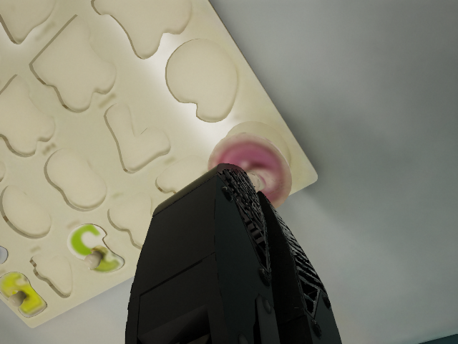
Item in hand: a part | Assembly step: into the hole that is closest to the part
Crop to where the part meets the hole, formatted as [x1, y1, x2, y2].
[180, 50, 360, 230]
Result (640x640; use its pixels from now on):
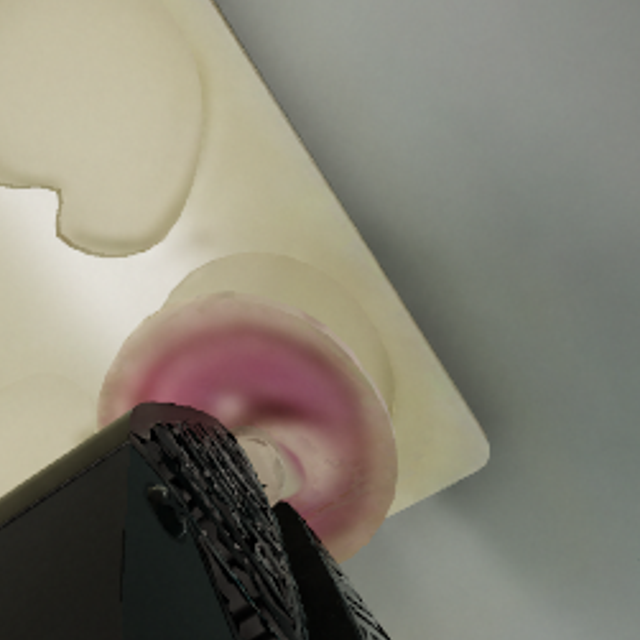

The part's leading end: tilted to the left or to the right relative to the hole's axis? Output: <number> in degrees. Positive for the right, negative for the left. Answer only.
-2

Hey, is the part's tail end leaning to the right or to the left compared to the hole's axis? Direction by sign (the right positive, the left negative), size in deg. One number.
2

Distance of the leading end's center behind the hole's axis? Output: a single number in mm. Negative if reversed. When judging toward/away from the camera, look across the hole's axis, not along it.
-4

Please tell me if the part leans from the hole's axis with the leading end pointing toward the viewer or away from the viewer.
Toward

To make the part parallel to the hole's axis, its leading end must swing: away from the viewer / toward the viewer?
Away
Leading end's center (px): [251, 436]
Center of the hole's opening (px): [270, 380]
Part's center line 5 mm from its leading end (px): [248, 452]
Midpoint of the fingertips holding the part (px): [227, 484]
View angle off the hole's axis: 19°
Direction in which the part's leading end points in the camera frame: [0.15, -0.44, 0.89]
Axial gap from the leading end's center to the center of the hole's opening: 35 mm
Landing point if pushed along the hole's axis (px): [272, 360]
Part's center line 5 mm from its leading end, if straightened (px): [247, 450]
